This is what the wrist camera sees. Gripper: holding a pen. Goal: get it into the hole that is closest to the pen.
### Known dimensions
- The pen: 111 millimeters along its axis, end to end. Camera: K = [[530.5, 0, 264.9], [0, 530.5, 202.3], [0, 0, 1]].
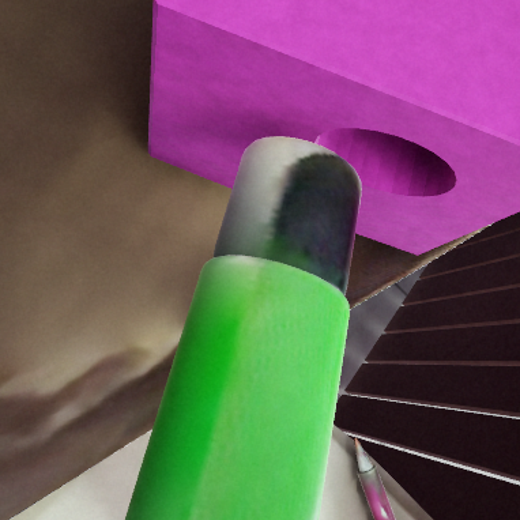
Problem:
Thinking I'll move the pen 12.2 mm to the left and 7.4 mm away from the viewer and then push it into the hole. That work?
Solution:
No. That move goes the wrong way. Tilt the pen's back end 3° to the left and 8° away from the viewer, pivoting on its leading end. Shift the pen 12.2 mm to the right and 7.4 mm away from the viewer. Then push it straight in.
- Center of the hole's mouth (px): (384, 165)
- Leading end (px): (304, 163)
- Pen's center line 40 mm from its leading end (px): (241, 443)
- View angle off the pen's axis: 56°
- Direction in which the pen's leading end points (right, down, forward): [0.22, -0.84, 0.49]
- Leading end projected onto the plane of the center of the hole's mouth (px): (315, 125)
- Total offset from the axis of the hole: 14.3 mm
